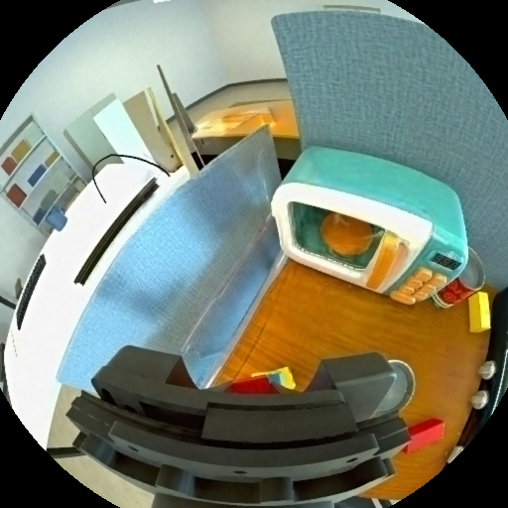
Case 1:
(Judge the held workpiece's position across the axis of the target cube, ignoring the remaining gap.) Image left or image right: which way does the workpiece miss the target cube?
Image left
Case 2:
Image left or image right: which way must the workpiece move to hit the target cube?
Image right
